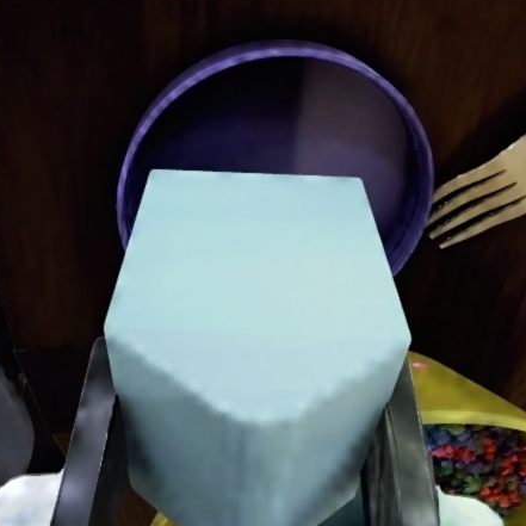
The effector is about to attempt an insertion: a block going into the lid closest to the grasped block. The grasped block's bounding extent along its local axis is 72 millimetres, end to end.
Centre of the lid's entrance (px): (277, 218)
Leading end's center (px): (250, 257)
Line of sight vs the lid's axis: 31 deg
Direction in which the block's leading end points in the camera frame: [0.02, -0.66, 0.75]
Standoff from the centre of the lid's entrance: 19.2 mm
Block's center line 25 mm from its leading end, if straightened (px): (261, 316)
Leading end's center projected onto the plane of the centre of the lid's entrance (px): (243, 221)

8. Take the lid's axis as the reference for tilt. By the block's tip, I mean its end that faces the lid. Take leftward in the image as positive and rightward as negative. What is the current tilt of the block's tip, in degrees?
-7°

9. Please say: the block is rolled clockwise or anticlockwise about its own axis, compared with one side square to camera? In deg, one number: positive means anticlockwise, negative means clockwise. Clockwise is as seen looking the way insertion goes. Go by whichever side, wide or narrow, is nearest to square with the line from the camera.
-2

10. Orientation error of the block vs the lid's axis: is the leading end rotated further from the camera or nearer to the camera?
Nearer

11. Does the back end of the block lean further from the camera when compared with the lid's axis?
Yes
